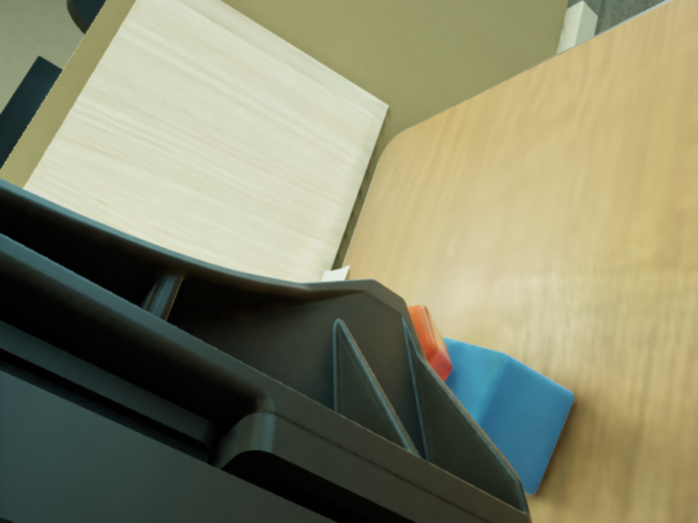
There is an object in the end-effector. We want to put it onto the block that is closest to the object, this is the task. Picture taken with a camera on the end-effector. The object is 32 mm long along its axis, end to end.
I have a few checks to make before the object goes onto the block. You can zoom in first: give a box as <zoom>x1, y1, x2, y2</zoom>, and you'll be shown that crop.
<zoom>290, 213, 600, 523</zoom>
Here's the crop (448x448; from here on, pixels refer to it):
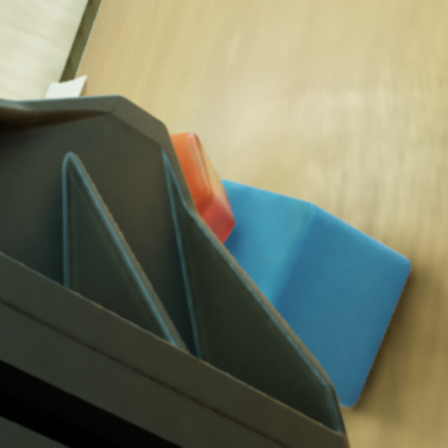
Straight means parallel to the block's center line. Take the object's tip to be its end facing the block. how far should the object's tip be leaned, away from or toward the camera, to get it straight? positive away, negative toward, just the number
-4°
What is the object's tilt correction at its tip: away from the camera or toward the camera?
The tip needs 4° toward the camera.
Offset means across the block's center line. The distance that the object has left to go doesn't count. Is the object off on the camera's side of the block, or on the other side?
the other side
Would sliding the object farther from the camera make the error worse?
Yes
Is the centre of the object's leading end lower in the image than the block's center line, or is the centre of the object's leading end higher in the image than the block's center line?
higher
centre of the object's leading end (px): (206, 226)
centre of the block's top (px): (227, 260)
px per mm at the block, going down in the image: 5.4
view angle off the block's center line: 49°
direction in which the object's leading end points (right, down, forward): [0.75, 0.43, 0.51]
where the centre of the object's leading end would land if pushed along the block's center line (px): (212, 229)
